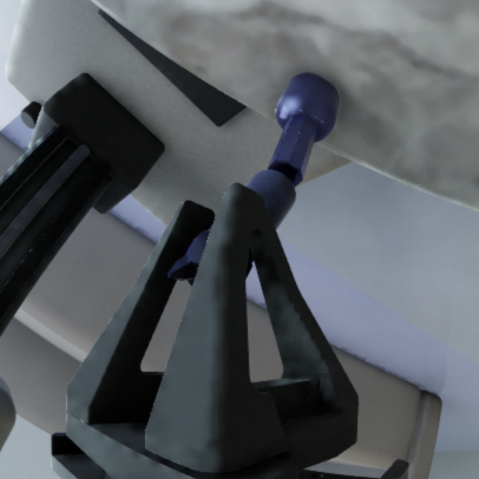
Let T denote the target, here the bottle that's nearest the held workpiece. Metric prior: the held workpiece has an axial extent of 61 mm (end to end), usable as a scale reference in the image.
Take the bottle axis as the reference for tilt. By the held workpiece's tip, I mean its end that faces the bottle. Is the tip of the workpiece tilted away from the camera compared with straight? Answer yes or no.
yes
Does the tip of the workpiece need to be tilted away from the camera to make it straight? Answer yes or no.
no
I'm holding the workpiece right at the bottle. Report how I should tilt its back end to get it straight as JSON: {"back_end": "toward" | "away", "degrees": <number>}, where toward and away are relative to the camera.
{"back_end": "away", "degrees": 11}
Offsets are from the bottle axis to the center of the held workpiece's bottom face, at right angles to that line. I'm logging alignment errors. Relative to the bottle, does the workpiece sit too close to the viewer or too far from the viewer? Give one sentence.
It sits too far from the viewer.
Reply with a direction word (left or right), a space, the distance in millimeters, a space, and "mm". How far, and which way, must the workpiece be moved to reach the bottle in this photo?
right 2.1 mm
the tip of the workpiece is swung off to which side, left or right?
right
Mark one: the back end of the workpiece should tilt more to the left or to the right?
right
